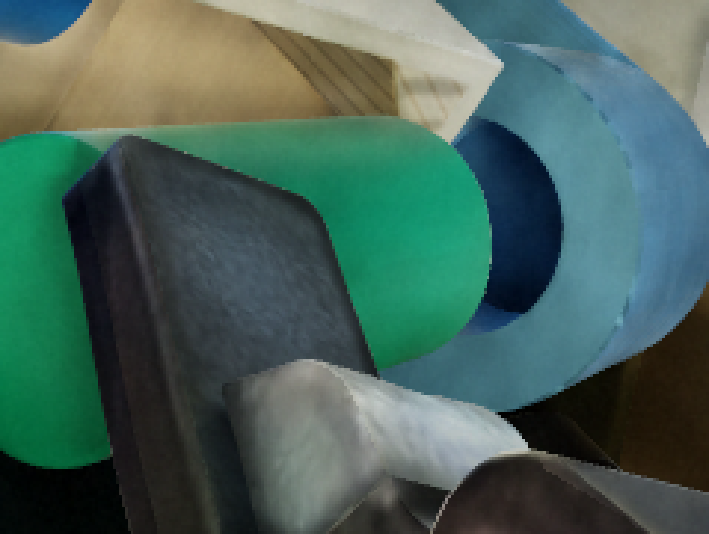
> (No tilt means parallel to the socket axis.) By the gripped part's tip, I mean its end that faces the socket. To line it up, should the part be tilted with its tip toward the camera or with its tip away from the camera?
Tilt it 6.1° with its tip away from the camera.

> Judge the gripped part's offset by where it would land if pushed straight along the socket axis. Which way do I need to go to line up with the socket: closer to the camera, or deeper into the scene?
Deeper into the scene.
